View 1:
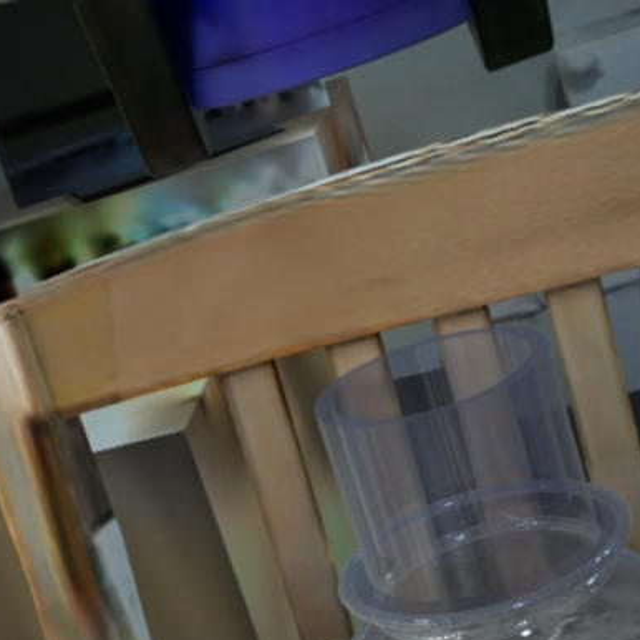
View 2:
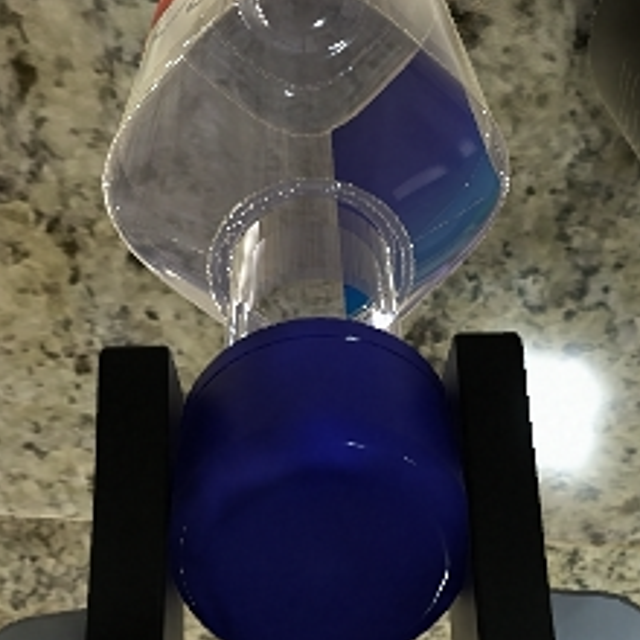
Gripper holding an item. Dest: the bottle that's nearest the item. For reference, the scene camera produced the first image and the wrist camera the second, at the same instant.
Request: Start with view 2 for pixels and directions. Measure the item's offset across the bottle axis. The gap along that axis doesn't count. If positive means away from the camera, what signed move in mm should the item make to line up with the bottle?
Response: +9 mm
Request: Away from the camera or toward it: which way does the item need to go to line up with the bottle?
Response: away
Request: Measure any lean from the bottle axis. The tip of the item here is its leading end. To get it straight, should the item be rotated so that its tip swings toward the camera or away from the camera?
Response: Toward the camera
